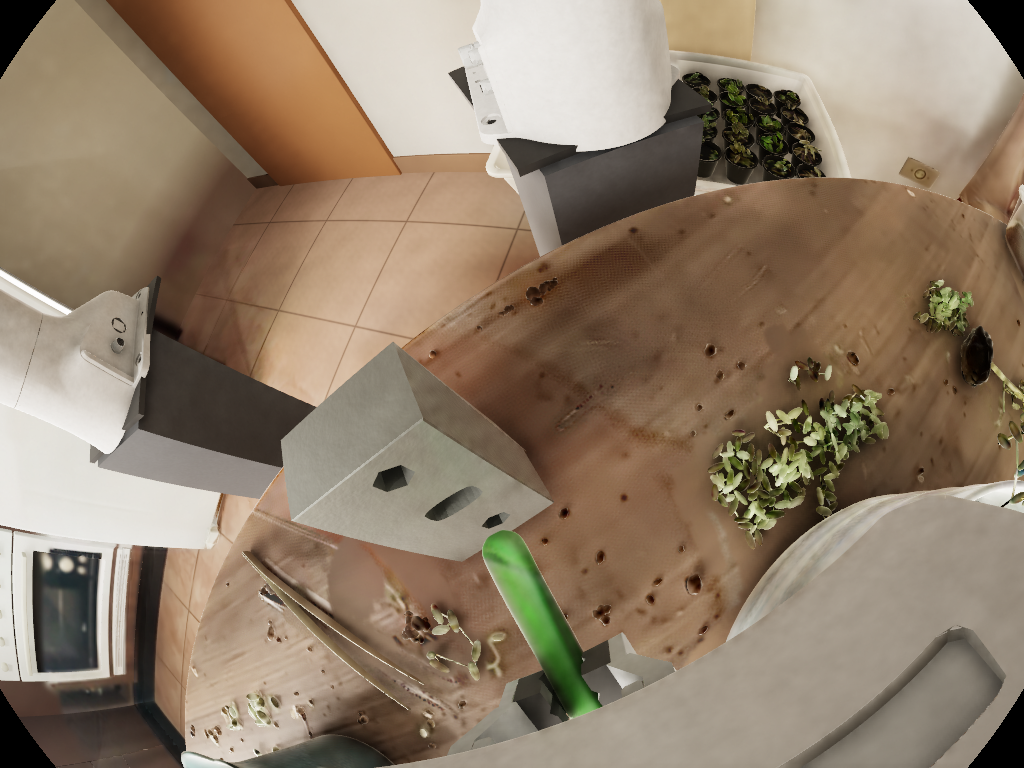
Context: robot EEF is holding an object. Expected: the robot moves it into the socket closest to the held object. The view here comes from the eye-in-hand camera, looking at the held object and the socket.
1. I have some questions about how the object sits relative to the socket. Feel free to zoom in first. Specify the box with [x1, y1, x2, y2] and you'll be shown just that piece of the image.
[350, 420, 640, 710]
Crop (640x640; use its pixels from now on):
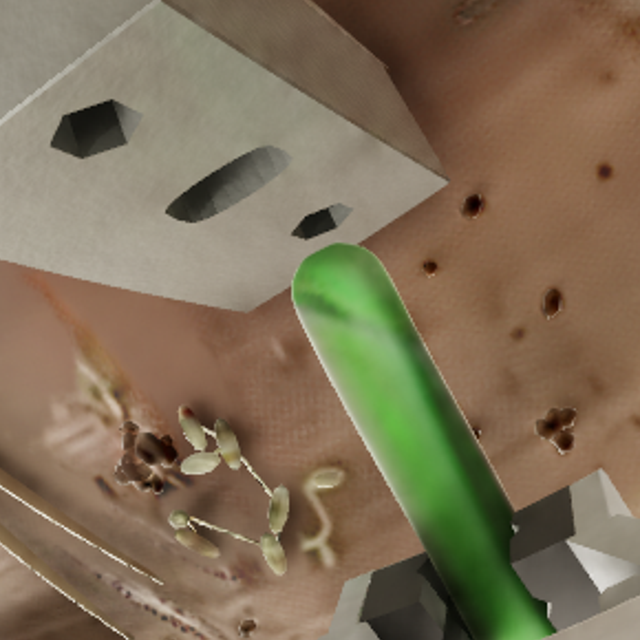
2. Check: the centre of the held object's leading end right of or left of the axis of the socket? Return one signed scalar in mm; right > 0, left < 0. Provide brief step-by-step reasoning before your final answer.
Leading end at x=321, y=251, socket at x=229, y=186
Gap along the axis ≈ 13.8 mm
Pushed straight in, it lands at x=286, y=179
Its miss has a component of 54.6 px right
Scale that way ≈ 6.28 px/mm
Offset = 54.6 / 6.28 = 8.7 mm
Final answer: 8.7
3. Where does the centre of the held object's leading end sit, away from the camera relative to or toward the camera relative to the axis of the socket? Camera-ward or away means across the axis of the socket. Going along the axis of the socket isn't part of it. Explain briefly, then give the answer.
Leading end at x=321, y=251, socket at x=229, y=186
Gap along the axis ≈ 13.8 mm
Pushed straight in, it lands at x=286, y=179
Its miss has a component of 17.4 px away from the camera
Scale that way ≈ 2.74 px/mm
Offset = 17.4 / 2.74 = 6.4 mm
Final answer: Away
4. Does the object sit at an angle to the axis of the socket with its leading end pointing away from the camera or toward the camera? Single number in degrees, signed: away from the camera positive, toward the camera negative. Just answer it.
-8
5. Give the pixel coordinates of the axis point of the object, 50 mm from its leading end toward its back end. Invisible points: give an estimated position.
x=468, y=537
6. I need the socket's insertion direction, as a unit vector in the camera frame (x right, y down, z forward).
[-0.43, -0.67, 0.61]
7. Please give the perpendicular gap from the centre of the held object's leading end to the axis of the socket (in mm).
10.8 mm
